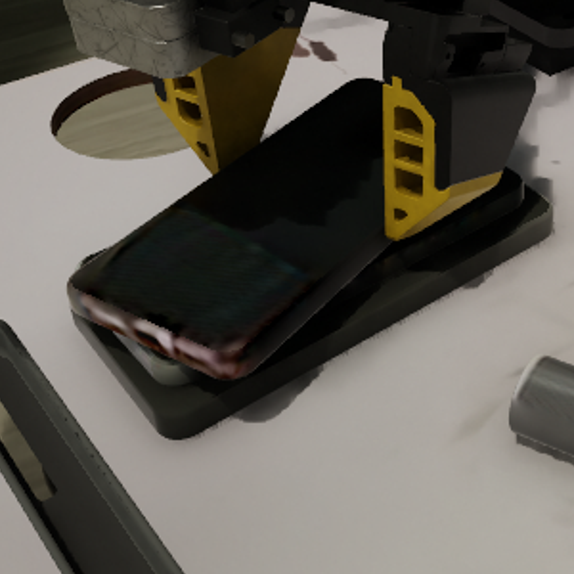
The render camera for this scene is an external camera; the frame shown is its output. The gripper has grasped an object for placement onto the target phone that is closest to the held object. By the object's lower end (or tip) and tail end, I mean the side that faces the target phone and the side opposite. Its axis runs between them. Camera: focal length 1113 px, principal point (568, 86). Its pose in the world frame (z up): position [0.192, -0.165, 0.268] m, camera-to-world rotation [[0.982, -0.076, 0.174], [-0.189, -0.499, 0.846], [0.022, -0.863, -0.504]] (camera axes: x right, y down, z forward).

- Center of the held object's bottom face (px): (309, 213)
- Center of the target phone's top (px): (312, 219)
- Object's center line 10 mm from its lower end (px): (307, 190)
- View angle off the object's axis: 54.9°
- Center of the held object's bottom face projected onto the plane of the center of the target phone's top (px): (310, 220)
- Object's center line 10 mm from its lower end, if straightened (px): (306, 190)
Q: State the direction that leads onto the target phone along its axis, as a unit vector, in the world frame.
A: [0.00, 0.00, -1.00]
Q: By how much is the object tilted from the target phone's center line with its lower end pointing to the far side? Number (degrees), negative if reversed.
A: -1.0
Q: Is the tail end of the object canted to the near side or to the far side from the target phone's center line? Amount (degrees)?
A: 1.0° to the far side
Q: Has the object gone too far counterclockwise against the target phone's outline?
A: Yes
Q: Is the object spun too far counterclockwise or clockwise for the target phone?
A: Counterclockwise
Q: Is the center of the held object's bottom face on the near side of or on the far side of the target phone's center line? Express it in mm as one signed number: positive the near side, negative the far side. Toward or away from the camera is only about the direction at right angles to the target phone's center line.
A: 0.3
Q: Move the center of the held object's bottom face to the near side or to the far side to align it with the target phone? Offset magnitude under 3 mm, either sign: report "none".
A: none
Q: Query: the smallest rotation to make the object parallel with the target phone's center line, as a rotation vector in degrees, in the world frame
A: [1, 0, 0]
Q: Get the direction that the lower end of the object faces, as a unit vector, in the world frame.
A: [0.00, -0.02, -1.00]
